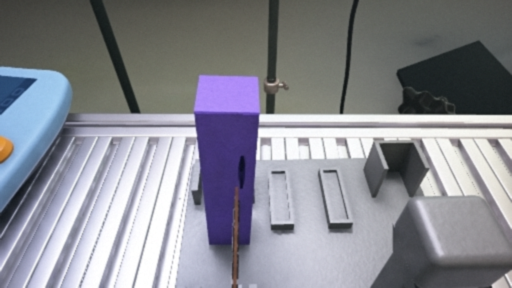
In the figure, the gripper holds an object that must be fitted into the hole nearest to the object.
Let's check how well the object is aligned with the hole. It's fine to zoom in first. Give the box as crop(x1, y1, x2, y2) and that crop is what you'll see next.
crop(100, 78, 310, 288)
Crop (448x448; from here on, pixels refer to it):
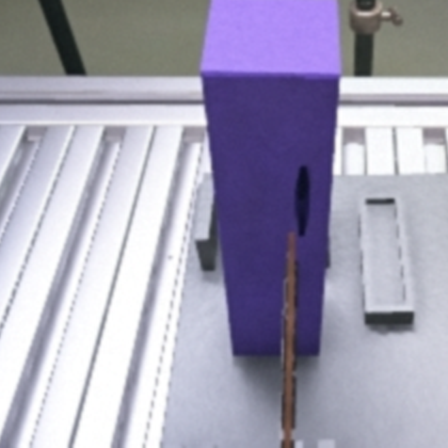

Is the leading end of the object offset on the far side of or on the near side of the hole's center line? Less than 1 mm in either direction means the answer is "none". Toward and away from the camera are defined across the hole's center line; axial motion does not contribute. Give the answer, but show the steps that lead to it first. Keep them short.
Leading end at [292, 247], hole at [302, 203]
Gap along the axis ≈ 16.9 mm
Pushed straight in, it lands at [293, 196]
Its miss has a component of 6.4 px to the near side
Scale that way ≈ 2.29 px/mm
Offset = 6.4 / 2.29 = 2.8 mm
=> Near side

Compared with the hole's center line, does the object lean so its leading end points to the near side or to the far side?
Near side
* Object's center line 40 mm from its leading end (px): [288, 414]
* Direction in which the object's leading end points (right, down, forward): [0.00, -0.92, 0.39]
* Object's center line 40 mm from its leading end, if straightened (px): [289, 399]
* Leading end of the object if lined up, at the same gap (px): [301, 254]
